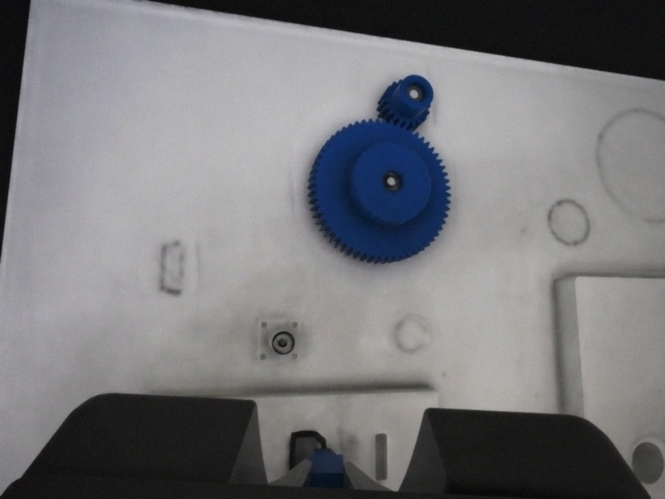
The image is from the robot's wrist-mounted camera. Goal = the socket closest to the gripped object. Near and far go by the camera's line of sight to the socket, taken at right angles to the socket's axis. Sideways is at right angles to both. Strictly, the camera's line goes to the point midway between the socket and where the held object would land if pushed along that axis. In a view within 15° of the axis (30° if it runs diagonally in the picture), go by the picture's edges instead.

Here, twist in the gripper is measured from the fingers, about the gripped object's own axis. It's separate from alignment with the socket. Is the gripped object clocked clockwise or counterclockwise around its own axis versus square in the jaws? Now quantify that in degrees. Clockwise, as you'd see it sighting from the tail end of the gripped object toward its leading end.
3.4° counterclockwise
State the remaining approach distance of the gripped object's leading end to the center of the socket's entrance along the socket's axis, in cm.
0.25 cm
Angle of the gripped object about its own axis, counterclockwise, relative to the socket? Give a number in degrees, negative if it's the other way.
+1.4
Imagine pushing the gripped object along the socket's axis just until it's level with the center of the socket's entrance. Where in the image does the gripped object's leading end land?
(325, 470)
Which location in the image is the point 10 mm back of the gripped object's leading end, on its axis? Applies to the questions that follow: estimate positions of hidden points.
(326, 485)
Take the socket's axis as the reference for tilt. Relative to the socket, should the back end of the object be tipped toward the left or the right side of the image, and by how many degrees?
Toward the right side, 13.1 degrees
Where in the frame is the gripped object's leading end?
(326, 472)
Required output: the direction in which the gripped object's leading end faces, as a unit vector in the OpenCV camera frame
[0.00, 0.07, 1.00]
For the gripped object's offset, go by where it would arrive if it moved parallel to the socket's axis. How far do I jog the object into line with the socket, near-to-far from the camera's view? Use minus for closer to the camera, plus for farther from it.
-5.9 mm
